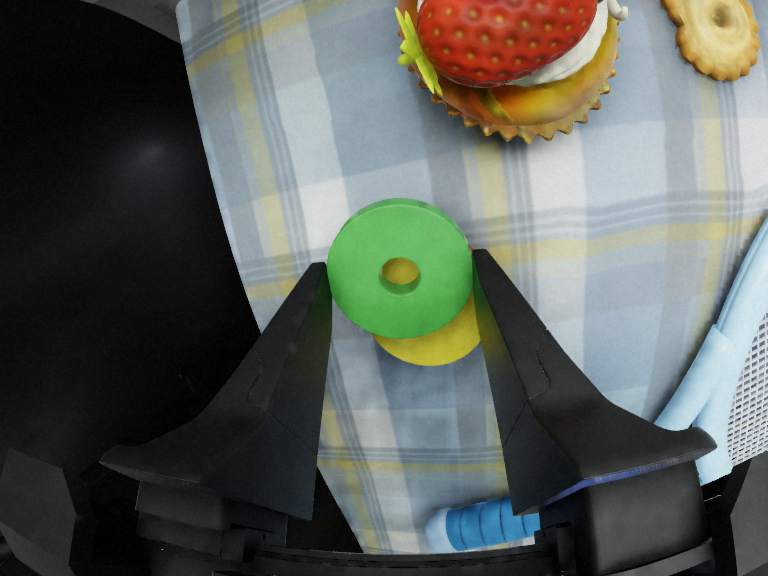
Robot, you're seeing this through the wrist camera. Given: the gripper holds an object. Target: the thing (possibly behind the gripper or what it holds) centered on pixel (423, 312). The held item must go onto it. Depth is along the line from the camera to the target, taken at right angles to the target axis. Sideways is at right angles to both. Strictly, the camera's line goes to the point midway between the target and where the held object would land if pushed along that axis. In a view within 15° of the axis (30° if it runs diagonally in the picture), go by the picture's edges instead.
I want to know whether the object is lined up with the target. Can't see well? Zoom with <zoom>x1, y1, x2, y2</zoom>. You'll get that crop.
<zoom>160, 20, 610, 470</zoom>
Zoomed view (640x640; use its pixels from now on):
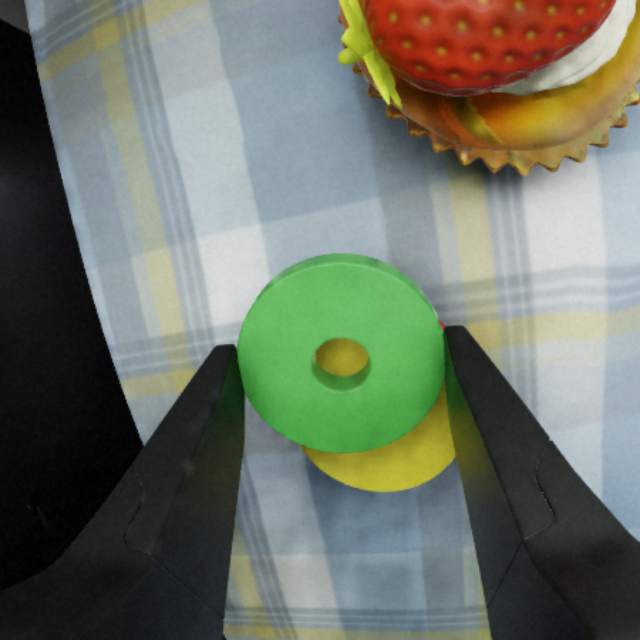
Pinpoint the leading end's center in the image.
[342, 350]
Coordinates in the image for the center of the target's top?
[375, 415]
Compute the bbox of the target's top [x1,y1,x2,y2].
[286, 327, 468, 493]
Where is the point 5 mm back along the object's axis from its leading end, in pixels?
[341, 359]
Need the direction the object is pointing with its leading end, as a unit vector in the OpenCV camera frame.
[0.08, -0.45, 0.89]
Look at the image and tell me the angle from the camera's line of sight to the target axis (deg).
28 degrees
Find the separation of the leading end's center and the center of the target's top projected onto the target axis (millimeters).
4.6 mm
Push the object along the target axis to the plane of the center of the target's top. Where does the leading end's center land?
[346, 343]
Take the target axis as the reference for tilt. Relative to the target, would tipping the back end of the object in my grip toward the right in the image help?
No
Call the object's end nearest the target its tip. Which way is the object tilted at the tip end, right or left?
Left
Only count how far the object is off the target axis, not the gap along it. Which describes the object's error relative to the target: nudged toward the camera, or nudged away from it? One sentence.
It's nudged toward the camera.
